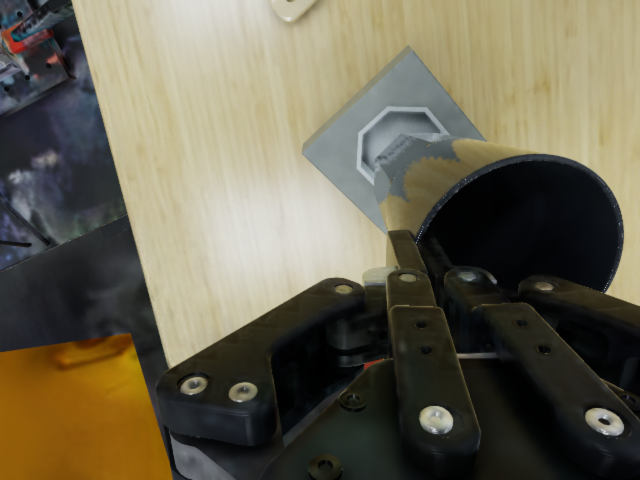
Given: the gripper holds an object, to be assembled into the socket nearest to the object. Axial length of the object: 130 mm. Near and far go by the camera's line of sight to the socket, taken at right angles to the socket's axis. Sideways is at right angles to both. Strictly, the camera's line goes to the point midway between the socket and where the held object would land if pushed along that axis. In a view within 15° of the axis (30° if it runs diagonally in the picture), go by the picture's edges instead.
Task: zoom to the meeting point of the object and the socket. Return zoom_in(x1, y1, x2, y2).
zoom_in(240, 100, 600, 460)
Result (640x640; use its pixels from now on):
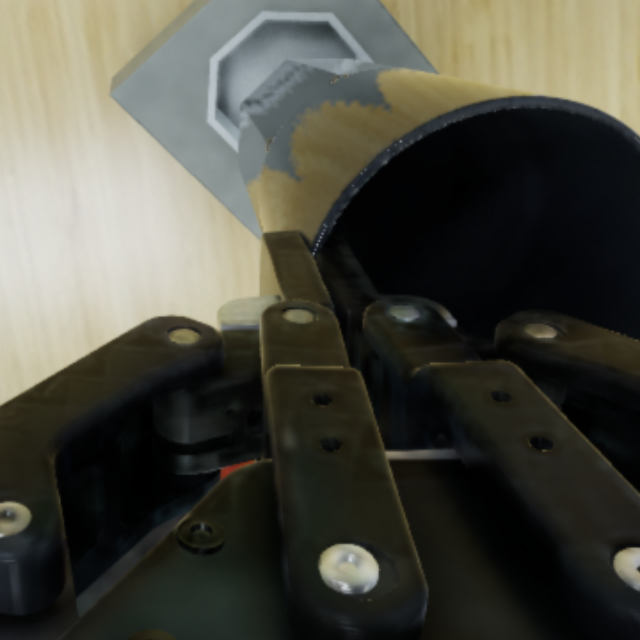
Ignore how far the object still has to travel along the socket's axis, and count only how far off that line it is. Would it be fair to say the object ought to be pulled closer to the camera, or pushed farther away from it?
pulled
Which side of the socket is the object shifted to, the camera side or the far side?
The far side, 5.8 mm.
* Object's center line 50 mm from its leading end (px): (358, 175)
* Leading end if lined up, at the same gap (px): (297, 120)
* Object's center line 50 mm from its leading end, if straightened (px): (334, 201)
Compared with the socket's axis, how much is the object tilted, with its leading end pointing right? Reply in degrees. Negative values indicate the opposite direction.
-10.1
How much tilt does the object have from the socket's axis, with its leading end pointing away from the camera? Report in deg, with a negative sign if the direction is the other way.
5.9
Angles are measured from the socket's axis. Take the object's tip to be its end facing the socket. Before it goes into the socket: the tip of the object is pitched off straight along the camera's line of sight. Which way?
Away from the lens
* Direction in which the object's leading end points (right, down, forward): [-0.09, -0.38, 0.92]
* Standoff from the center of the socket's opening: 25.5 mm
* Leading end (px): (309, 132)
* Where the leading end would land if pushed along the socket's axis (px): (299, 104)
